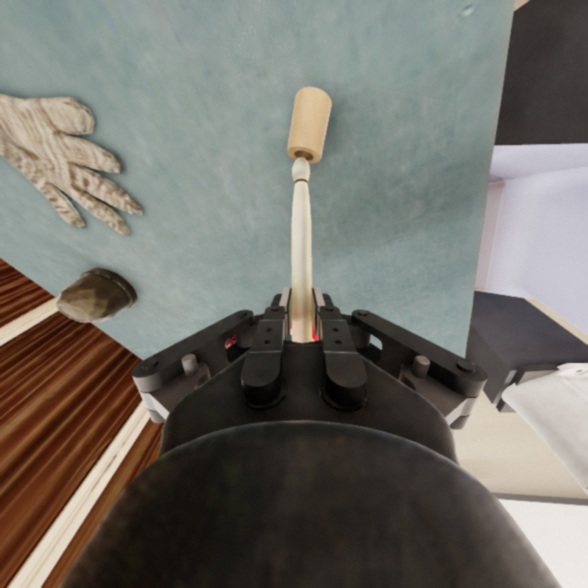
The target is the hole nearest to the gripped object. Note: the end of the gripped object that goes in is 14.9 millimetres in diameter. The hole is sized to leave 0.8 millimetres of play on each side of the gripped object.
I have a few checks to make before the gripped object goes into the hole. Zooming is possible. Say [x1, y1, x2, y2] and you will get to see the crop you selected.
[240, 140, 340, 240]
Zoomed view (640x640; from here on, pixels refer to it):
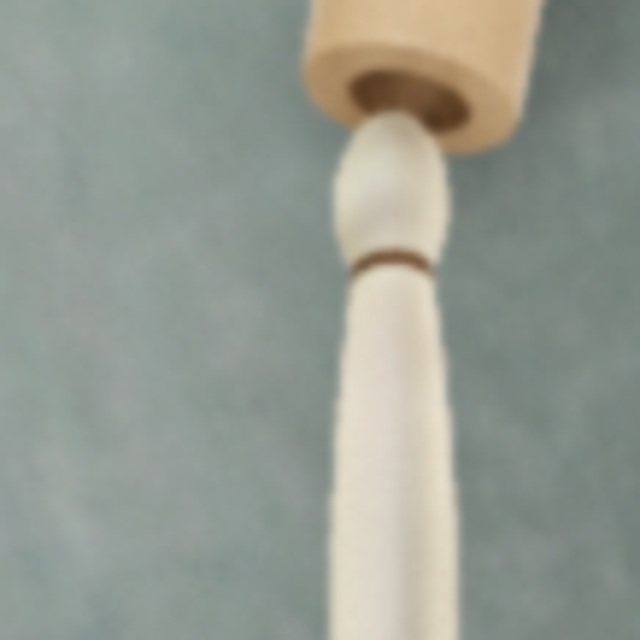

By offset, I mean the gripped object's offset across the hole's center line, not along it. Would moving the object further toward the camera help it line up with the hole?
Yes

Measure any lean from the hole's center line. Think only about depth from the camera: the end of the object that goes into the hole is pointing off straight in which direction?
Away from the camera

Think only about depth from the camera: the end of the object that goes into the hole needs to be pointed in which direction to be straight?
Toward the camera

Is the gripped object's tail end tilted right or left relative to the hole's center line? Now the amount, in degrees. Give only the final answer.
Right, 10 deg

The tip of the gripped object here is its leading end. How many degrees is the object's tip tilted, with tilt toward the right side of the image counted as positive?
-10°
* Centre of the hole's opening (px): (409, 102)
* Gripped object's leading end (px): (391, 123)
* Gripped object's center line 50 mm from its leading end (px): (393, 485)
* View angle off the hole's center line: 68 deg
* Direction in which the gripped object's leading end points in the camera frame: [0.00, -1.00, 0.08]
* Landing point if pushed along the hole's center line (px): (393, 109)
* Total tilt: 21 deg
